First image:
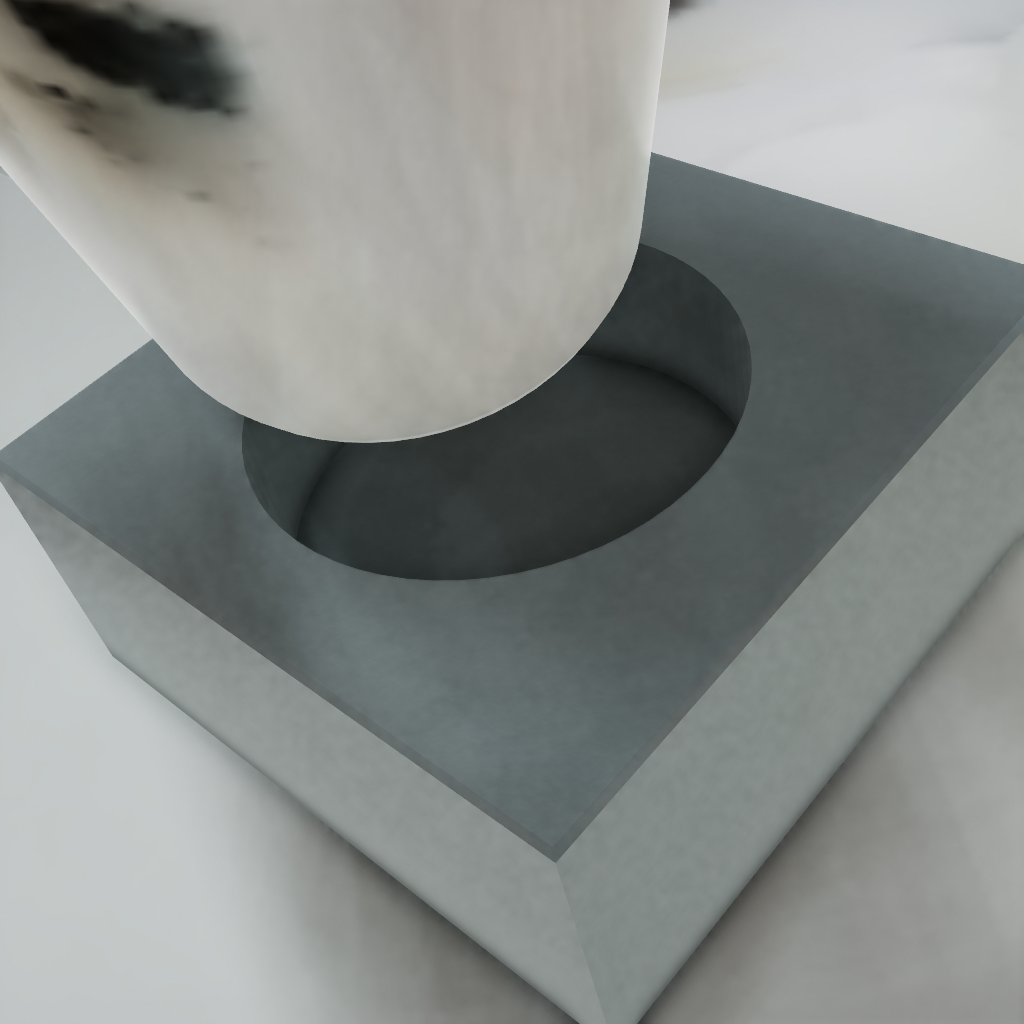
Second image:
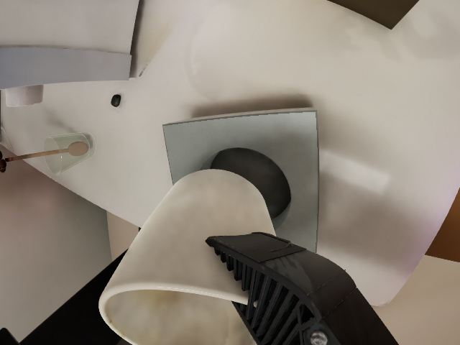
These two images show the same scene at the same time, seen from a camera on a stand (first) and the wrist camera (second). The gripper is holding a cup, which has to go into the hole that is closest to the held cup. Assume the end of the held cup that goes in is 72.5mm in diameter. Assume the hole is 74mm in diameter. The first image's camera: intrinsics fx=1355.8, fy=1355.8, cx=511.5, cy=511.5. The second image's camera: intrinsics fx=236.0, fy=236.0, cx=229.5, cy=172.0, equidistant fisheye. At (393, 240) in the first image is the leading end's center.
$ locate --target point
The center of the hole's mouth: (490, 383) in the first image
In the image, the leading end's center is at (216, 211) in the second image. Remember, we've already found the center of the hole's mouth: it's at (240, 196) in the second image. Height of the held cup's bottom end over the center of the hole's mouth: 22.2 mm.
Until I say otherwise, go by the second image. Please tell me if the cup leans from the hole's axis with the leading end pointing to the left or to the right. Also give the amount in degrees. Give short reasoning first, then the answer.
Leading end at (216, 211)
50 mm back along its center line: (206, 268)
If it were straight, that would be at (180, 254)
The difference has a component of 23.7 px to the right
At about 1.82 px/mm, that's 23.7 / 1.82 = 13.0 mm
Its rear end leans asin(13.0 / 50) = 15° that way, so its leading end points to the left
Answer: left, 15 degrees
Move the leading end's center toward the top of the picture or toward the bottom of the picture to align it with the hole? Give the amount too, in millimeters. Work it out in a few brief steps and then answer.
Leading end at (216, 211), hole at (240, 196)
Gap along the axis ≈ 22.2 mm
Pushed straight in, it lands at (226, 198)
Its miss has a component of 3.4 px toward the bottom of the picture
Scale that way ≈ 1.21 px/mm
Offset = 3.4 / 1.21 = 2.8 mm
Answer: up, 2.8 mm
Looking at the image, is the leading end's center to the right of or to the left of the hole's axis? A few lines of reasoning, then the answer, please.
Leading end at (216, 211), hole at (240, 196)
Gap along the axis ≈ 22.2 mm
Pushed straight in, it lands at (226, 198)
Its miss has a component of 14.0 px to the left
Scale that way ≈ 1.29 px/mm
Offset = 14.0 / 1.29 = 10.9 mm
Answer: left
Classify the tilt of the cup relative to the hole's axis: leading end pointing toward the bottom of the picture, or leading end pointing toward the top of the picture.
up
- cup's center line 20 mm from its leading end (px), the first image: (362, 139)
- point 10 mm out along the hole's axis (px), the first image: (476, 329)
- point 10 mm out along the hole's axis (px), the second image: (236, 202)
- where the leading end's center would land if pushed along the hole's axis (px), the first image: (429, 364)
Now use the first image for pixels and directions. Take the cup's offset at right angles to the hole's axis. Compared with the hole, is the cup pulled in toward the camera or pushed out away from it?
Pushed out
